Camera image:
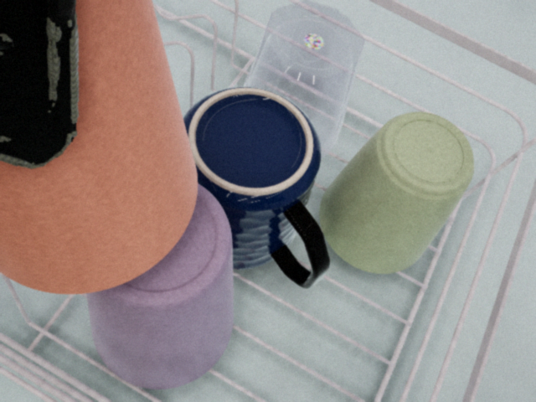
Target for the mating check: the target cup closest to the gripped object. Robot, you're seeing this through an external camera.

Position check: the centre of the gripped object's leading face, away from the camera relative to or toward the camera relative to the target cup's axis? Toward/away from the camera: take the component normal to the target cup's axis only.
away
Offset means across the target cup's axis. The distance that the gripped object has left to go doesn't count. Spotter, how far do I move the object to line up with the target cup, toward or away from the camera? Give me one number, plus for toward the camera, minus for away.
+20.6 mm
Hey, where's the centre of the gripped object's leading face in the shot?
(85,186)
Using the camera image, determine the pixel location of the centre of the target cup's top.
(158,234)
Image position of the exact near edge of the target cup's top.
(173,303)
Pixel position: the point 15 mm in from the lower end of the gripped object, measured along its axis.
(76,167)
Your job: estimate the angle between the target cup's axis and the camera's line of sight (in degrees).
23
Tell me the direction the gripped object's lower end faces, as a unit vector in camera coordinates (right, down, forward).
[-0.07, 0.44, 0.89]
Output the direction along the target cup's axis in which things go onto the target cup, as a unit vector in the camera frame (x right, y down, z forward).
[-0.15, 0.45, 0.88]
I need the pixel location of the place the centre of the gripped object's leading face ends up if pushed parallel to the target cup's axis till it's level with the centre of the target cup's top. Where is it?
(90,201)
